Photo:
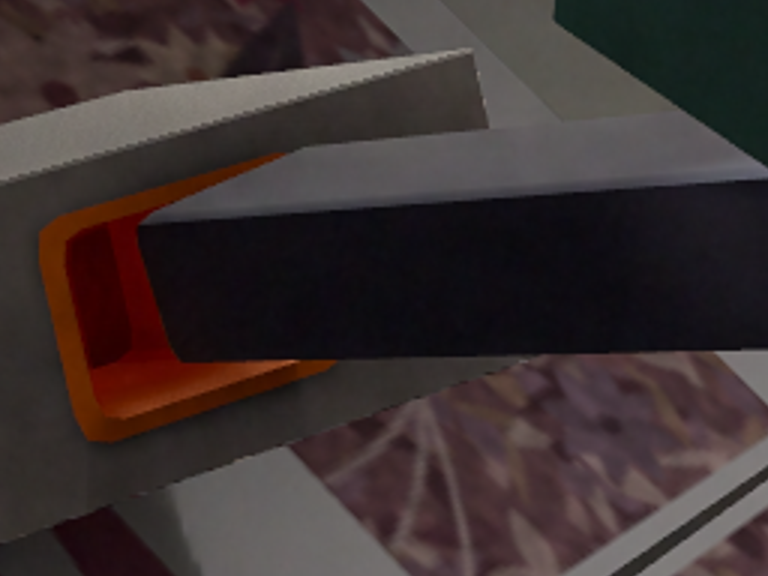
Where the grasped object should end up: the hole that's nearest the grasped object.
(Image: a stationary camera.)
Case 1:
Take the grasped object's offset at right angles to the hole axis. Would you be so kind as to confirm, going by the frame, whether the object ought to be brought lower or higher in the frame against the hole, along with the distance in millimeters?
Lower, 2 mm

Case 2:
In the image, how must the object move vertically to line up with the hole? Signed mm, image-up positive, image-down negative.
-2 mm

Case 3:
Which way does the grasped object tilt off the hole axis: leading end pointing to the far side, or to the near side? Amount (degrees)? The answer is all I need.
1 degree to the near side

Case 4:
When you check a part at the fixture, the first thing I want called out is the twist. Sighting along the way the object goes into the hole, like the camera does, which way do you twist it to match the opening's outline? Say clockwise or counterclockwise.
clockwise

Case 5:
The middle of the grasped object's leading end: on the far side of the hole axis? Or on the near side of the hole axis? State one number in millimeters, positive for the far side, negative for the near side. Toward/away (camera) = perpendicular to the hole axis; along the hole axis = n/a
2

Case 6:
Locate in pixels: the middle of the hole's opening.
[196, 294]

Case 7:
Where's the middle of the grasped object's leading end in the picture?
[243, 254]

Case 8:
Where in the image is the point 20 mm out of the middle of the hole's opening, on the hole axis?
[383, 286]

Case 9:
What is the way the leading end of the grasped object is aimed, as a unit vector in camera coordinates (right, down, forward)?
[-0.60, 0.06, 0.80]

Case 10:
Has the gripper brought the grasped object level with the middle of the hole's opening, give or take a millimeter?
no

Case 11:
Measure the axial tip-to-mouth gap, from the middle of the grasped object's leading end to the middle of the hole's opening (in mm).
3

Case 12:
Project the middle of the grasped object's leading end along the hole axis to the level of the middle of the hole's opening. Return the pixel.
[216, 255]
